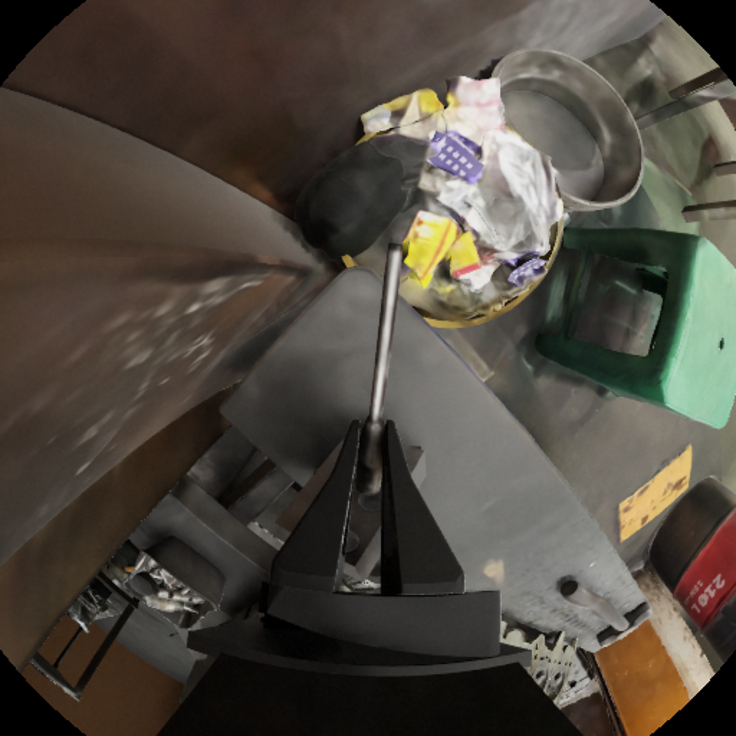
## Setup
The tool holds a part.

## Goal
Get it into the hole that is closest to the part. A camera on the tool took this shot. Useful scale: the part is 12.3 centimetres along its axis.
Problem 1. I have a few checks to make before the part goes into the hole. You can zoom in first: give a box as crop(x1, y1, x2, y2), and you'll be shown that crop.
crop(300, 390, 450, 540)
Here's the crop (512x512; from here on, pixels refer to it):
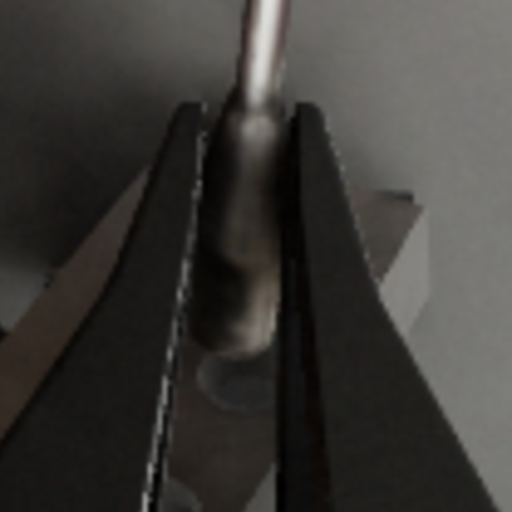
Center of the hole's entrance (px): (242, 376)
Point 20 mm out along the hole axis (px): (223, 306)
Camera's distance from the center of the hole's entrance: 18.2 cm
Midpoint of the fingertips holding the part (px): (246, 124)

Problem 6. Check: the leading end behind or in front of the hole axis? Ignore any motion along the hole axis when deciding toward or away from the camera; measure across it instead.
Behind
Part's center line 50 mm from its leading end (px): (259, 86)
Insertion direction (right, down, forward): [0.15, 0.82, 0.55]

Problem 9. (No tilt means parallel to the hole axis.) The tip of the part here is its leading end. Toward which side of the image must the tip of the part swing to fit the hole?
Right
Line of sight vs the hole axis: 34°
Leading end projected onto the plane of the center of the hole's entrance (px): (235, 358)
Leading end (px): (226, 327)
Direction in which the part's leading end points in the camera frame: [-0.09, 0.86, 0.50]
